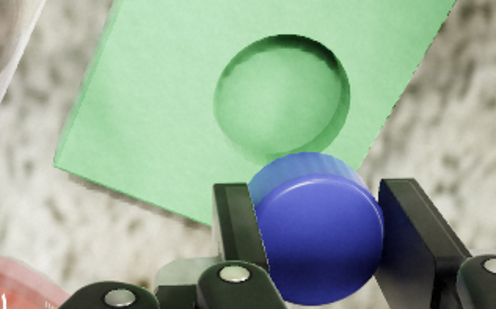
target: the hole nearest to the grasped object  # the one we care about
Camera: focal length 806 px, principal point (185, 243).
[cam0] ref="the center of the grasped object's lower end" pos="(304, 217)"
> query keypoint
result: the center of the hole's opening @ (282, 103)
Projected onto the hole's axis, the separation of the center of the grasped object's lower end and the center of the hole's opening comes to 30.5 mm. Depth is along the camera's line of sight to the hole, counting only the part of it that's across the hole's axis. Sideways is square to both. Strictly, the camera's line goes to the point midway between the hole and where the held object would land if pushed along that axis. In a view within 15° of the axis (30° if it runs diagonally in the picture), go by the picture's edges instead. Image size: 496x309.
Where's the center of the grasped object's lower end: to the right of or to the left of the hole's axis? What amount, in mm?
7.0 mm left

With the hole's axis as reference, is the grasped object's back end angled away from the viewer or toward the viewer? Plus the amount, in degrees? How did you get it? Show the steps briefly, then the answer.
If it were straight, the grasped object would be seen about 29° from end-on
It's seen about 22° from end-on
Its back end leans 29 - 22 = 7° toward the viewer, so its leading end points away from the viewer
So: 7° toward

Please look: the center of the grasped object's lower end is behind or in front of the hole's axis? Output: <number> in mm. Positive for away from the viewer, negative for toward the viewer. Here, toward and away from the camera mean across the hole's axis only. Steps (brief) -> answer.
Leading end at (304, 217), hole at (282, 103)
Gap along the axis ≈ 30.5 mm
Pushed straight in, it lands at (281, 166)
Its miss has a component of 55.8 px away from the viewer
Scale that way ≈ 3.6 px/mm
Offset = 55.8 / 3.6 = 15.5 mm
So: 15.5

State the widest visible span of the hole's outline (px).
141

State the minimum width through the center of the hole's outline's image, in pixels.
129

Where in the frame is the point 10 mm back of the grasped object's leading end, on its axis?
(311, 233)

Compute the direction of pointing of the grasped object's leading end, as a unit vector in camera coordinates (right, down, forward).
[-0.02, -0.37, 0.93]

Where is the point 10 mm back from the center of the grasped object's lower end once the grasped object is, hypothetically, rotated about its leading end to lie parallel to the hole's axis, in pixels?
(313, 237)
